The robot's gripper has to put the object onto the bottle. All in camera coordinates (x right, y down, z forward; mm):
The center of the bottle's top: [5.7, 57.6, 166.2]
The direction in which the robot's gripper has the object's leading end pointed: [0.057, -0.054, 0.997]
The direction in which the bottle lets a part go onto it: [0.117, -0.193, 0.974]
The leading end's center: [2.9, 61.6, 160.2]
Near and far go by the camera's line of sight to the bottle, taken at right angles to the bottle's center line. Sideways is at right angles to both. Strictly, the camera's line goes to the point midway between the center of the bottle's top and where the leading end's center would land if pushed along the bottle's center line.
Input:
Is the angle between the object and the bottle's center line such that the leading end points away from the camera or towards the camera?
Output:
away
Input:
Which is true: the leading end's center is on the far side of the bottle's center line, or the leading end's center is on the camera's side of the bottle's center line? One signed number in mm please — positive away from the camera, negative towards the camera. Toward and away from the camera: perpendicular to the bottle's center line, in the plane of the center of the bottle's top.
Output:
+3.0
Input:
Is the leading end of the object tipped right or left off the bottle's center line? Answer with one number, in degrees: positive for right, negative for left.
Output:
-2
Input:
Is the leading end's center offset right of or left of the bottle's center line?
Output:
left
